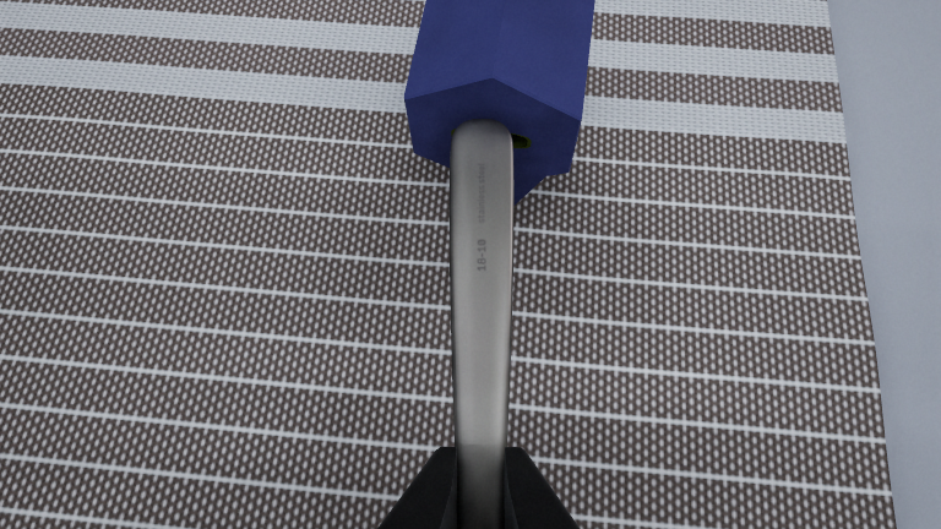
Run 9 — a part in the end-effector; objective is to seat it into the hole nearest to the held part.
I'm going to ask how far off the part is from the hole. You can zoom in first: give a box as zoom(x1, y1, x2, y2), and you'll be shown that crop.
zoom(350, 40, 630, 320)
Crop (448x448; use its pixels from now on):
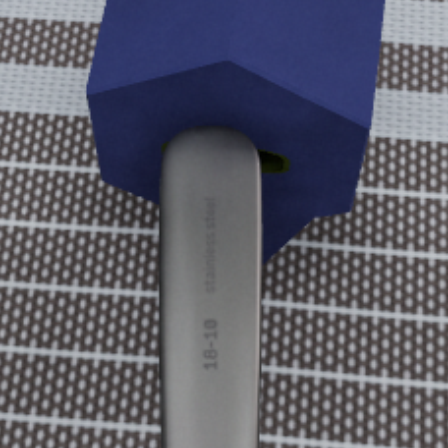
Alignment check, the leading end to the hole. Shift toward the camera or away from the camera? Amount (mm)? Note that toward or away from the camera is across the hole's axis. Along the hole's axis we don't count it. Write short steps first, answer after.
Leading end at (211, 127), hole at (225, 157)
Gap along the axis ≈ 0.2 mm
Pushed straight in, it lands at (211, 126)
Its miss has a component of 28.2 px toward the camera
Scale that way ≈ 4.07 px/mm
Offset = 28.2 / 4.07 = 6.9 mm
So: away, 6.9 mm
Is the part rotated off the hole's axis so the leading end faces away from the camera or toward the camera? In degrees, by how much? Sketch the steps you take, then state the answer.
If it were straight, the part would be seen about 56° from end-on
It's seen about 52° from end-on
Its rear end leans 56 - 52 = 4° toward the camera, so its leading end points away from the camera
So: away, 4 degrees
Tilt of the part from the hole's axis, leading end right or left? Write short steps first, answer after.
Leading end at (211, 127)
30 mm back along its center line: (210, 325)
If it were straight, that would be at (175, 328)
The difference has a component of 33.5 px right
At about 8.09 px/mm, that's 33.5 / 8.09 = 4.1 mm
Its rear end leans asin(4.1 / 30) = 8° that way, so its leading end points left
So: left
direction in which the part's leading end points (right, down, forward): [0.01, -0.90, 0.43]
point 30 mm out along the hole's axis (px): (192, 351)
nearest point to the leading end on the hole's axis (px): (225, 158)
